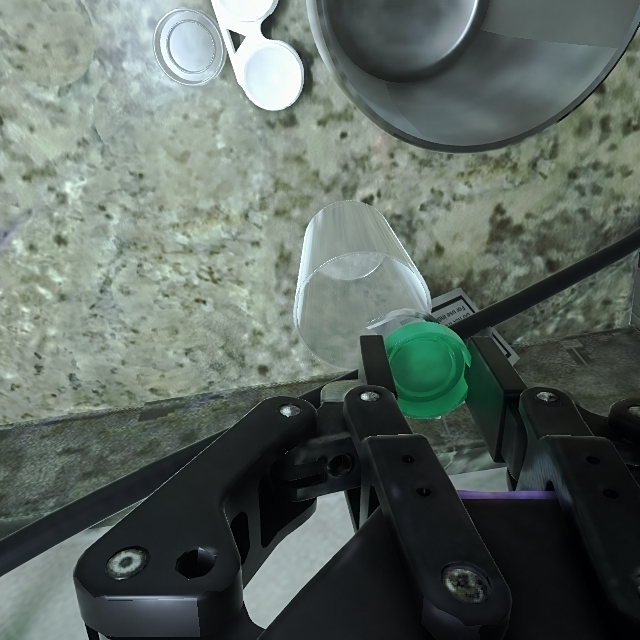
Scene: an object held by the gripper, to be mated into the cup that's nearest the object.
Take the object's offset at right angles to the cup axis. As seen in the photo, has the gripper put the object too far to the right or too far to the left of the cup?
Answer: It has put it too far to the right.
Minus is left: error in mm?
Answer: 15.0 mm
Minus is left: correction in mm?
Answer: -15.0 mm
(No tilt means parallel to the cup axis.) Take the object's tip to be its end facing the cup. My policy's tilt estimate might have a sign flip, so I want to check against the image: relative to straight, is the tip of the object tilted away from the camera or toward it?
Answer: The tip is tilted away from the camera.
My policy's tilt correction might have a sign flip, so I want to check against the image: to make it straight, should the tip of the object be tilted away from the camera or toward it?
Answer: The tip should be tilted toward the camera.
